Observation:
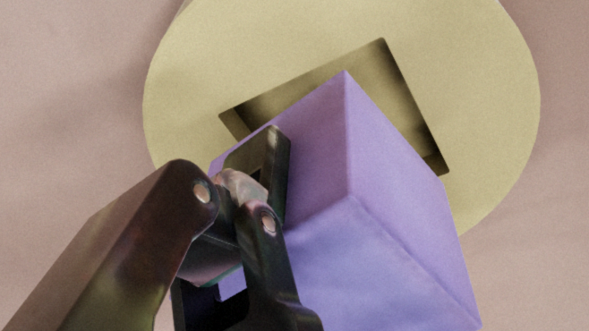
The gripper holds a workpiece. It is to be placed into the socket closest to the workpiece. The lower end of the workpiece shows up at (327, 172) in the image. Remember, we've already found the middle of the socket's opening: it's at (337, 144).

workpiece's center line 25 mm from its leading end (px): (326, 220)
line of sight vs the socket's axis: 37°
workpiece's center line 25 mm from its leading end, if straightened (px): (327, 221)
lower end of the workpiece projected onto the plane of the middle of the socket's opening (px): (326, 150)

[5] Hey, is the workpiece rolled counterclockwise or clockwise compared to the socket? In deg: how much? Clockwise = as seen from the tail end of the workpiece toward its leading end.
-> 11° counterclockwise

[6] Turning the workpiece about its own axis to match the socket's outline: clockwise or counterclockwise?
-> clockwise

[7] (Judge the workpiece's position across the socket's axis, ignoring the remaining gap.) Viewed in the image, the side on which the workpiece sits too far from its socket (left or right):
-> Left

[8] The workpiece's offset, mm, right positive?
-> -4.0 mm

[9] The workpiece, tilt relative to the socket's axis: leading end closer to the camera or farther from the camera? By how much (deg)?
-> 1° farther

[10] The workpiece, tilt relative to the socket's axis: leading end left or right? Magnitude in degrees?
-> 1° right
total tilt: 1°
